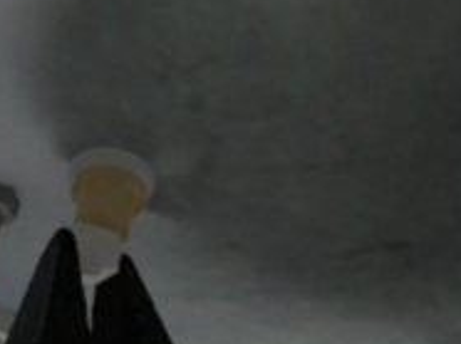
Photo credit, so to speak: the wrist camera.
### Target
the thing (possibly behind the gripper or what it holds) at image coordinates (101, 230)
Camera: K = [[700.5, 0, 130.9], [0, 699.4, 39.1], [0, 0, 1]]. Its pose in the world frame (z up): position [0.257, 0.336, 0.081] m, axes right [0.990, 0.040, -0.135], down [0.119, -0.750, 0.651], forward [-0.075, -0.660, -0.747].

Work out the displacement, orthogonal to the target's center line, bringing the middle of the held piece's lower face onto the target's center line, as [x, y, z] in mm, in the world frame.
[1.5, -0.3, 0.0]
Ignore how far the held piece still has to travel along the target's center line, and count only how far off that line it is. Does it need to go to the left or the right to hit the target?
right
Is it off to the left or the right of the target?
left
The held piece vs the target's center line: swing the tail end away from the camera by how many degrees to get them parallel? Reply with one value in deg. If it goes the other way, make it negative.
-6
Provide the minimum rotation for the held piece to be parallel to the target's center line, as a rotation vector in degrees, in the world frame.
[-6, 0, 0]
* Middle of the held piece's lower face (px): [90, 241]
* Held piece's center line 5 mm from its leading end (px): [84, 268]
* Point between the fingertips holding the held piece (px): [85, 238]
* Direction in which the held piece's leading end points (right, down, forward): [0.14, -0.72, 0.68]
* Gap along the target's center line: 3 mm
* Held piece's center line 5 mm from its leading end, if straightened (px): [84, 267]
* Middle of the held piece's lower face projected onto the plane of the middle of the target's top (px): [92, 228]
